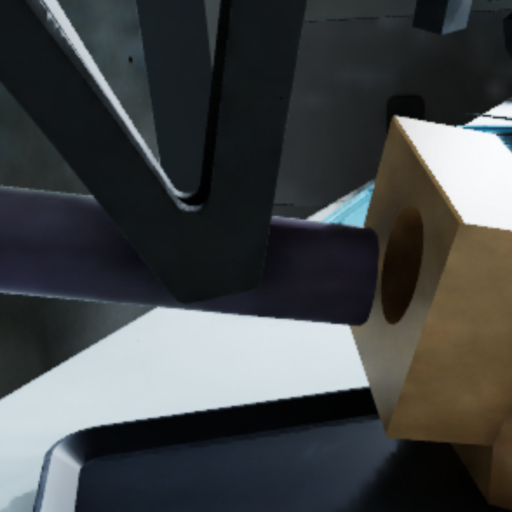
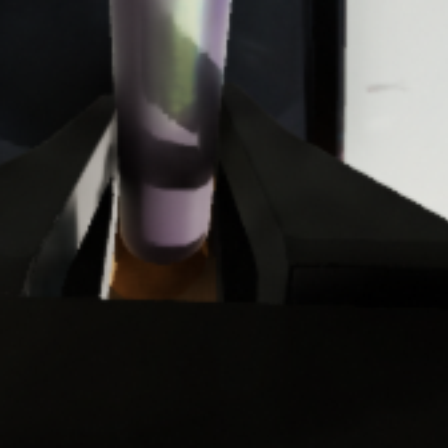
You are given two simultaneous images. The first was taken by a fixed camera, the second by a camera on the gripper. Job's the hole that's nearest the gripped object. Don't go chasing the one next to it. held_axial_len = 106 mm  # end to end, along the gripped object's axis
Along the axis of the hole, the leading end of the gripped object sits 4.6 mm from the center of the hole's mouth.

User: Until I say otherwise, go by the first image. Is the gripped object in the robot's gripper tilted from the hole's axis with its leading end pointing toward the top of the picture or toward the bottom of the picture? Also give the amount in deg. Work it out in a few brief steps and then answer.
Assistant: Leading end at (369, 278)
50 mm back along its center line: (89, 251)
If it were straight, that would be at (84, 241)
The difference has a component of 10.1 px toward the bottom of the picture
At about 6.1 px/mm, that's 10.1 / 6.1 = 1.7 mm
Its back end leans asin(1.7 / 50) = 2° that way, so its leading end points toward the top of the picture
Answer: Up, 2°

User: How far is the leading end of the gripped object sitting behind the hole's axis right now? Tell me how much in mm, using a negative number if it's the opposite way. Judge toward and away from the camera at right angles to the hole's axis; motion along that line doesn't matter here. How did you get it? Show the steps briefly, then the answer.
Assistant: The first image: leading end at (369, 278), hole at (401, 266)
The second image: leading end at (162, 226), hole at (153, 253)
Let g be the gap along the axis, d the offset away from the first image's camera, and s the offset downward in the first image
s ≈ 2.8 mm
In the first image it looks 5.3 mm out along the axis: 0.94 g + 0.33 d = 5.3
In the second image it looks 3.0 mm across the axis (right is positive): 1.0 d + 0.05 s = 3.0
Solving: g = 4.6 mm, d = 2.9 mm
Answer: 2.9

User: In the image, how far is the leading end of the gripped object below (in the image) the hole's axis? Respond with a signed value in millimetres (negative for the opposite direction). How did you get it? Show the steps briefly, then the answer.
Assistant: Leading end at (369, 278), hole at (401, 266)
Gap along the axis ≈ 4.6 mm
Pushed straight in, it lands at (393, 281)
Its miss has a component of 15.9 px toward the bottom of the picture
Scale that way ≈ 5.71 px/mm
Offset = 15.9 / 5.71 = 2.8 mm
Answer: 2.8

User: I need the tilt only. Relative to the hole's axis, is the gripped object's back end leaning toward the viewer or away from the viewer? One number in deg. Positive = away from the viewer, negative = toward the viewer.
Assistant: 7
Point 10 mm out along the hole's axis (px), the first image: (347, 259)
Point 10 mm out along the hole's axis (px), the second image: (147, 229)
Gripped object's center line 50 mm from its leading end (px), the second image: (168, 52)
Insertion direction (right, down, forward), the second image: [0.07, 0.54, 0.84]
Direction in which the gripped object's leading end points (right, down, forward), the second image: [-0.05, 0.59, 0.81]
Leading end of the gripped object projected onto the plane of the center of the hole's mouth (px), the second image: (165, 237)
